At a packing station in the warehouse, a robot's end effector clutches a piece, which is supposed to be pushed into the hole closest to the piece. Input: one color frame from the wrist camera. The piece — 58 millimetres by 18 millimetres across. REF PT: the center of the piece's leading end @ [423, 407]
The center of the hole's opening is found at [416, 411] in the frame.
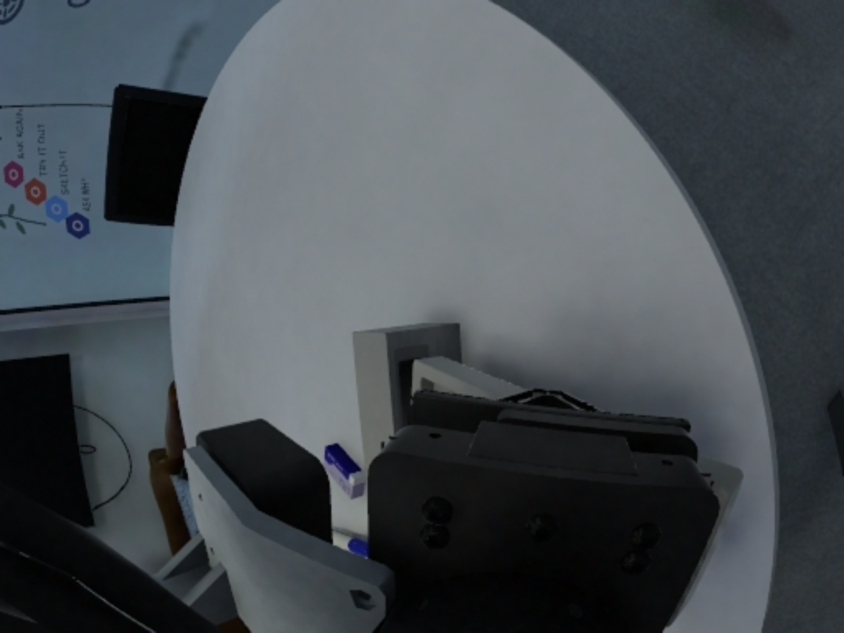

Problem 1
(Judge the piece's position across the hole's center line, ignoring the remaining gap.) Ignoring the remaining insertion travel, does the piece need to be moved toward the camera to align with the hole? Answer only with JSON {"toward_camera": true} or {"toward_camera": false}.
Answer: {"toward_camera": false}

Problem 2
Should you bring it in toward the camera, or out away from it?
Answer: Out away from it

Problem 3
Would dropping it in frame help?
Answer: Yes

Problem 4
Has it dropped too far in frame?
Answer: No

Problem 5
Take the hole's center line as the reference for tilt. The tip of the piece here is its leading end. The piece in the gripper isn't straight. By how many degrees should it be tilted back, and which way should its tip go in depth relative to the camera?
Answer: 3°, tip toward the camera

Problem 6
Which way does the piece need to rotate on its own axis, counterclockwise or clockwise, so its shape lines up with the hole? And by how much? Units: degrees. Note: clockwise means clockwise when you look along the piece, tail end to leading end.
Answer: counterclockwise, 1°

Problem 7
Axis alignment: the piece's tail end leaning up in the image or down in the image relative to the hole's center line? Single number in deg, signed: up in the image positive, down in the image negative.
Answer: -12

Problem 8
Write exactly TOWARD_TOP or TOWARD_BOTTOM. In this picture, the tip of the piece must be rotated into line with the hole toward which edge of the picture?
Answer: TOWARD_BOTTOM

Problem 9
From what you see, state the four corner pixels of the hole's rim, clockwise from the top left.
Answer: [398, 361], [425, 356], [432, 455], [406, 465]

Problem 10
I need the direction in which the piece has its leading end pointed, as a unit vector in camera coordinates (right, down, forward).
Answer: [-0.56, -0.17, 0.81]

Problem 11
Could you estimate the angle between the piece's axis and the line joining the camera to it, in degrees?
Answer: 41°

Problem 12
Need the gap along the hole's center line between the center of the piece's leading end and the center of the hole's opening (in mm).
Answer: 9 mm

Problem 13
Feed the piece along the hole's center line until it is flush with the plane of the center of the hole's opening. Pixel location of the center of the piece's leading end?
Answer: [413, 405]
